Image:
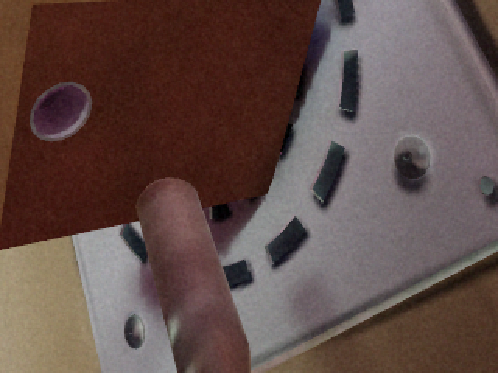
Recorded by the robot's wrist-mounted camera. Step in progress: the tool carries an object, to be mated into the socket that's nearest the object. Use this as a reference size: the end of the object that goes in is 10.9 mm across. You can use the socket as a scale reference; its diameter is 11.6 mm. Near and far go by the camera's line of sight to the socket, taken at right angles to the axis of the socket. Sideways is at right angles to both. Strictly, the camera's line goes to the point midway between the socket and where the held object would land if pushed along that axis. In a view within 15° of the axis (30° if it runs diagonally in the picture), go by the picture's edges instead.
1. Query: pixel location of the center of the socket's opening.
[61, 112]
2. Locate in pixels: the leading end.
[165, 198]
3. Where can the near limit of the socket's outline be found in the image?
[45, 94]
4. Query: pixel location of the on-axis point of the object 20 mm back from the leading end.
[191, 286]
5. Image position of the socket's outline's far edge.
[76, 128]
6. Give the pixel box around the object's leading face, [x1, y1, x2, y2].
[135, 174, 195, 222]
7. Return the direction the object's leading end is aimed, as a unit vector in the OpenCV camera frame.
[-0.21, -0.50, 0.84]
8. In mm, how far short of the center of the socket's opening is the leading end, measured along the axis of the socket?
28.9 mm
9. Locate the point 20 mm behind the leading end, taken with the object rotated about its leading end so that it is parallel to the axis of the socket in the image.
[229, 270]
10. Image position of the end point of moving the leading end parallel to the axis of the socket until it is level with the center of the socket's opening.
[92, 116]
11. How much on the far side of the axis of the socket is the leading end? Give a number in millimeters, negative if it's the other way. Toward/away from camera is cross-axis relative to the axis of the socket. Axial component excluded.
6.4
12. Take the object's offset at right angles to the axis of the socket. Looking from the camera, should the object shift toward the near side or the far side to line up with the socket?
Near side
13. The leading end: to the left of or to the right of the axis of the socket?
right
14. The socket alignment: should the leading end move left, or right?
left
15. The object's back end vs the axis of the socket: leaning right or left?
left
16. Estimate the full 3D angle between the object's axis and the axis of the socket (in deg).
19°
